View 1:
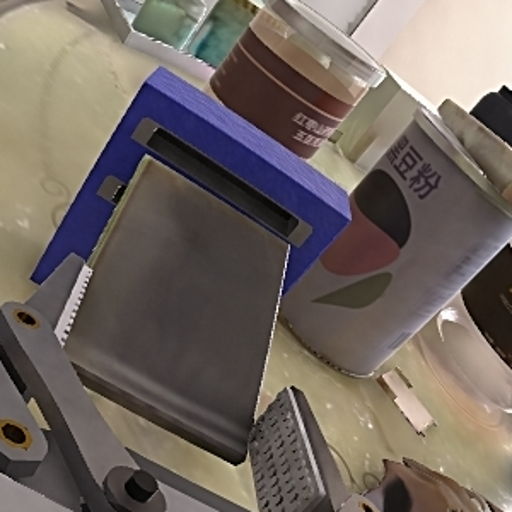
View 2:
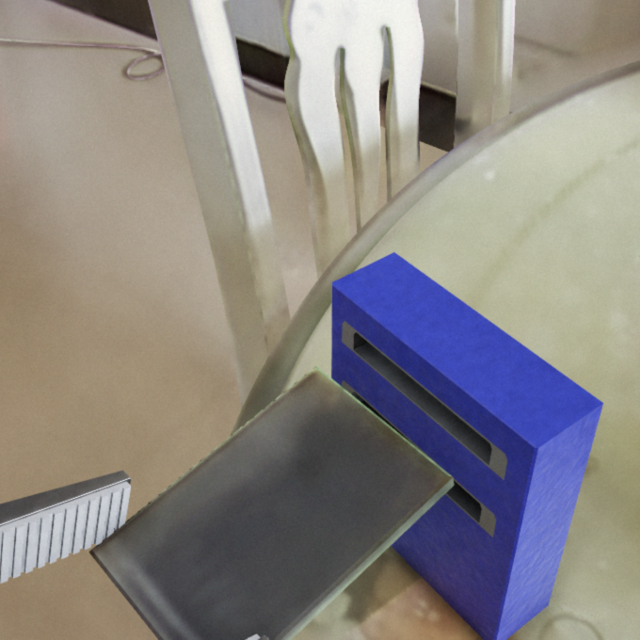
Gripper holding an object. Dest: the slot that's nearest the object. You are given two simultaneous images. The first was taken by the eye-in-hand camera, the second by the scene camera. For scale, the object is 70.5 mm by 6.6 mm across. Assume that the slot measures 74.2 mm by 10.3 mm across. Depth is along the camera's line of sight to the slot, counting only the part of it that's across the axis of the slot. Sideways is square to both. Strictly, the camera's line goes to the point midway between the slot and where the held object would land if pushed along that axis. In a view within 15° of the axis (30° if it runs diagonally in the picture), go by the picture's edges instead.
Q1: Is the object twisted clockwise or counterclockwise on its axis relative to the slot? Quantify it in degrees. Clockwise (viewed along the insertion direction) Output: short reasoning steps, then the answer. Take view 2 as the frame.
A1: Across its leading end, its midline runs from (317, 369) to (453, 480)
Matched to the slot, that would run from (317, 369) to (453, 479)
So it's rolled about 1° clockwise
=> Clockwise, 1°

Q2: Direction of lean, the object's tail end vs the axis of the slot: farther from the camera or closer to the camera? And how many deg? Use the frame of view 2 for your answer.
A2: Farther, 9°

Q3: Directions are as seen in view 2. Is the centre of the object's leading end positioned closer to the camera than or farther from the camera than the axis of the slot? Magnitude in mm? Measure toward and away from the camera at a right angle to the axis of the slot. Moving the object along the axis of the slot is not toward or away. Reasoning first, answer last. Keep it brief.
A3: View 2: leading end at (381, 421), slot at (417, 394)
View 1: leading end at (217, 203), slot at (224, 182)
Let g be the gap along the axis, d the offset away from view 2's camera, and s the offset downward in view 2
s ≈ 1.7 mm
In view 2 it looks 16.2 mm out along the axis: 0.86 g + 0.5 d = 16.2
In view 1 it looks -0.3 mm across the axis (right is positive): -0.8 d + 0.61 s = -0.3
Solving: g = 17.9 mm, d = 1.7 mm
=> Farther, 1.7 mm

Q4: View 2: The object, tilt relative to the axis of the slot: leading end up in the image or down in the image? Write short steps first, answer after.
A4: Leading end at (381, 421)
50 mm back along its center line: (275, 514)
If it were straight, that would be at (266, 490)
The difference has a component of 25.9 px down in the image
At about 3.02 px/mm, that's 25.9 / 3.02 = 8.6 mm
Its tail end leans asin(8.6 / 50) = 10° that way, so its leading end points up in the image
=> Up
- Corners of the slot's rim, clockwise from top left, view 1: (157, 125), (301, 221), (287, 237), (145, 144)
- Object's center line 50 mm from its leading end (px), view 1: (188, 287)
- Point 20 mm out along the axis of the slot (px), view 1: (219, 200)
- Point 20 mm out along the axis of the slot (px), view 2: (375, 419)
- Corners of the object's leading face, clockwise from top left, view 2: (315, 363), (452, 475), (454, 485), (318, 374)
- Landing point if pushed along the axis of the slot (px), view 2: (418, 399)
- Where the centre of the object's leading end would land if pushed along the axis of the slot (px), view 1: (222, 187)
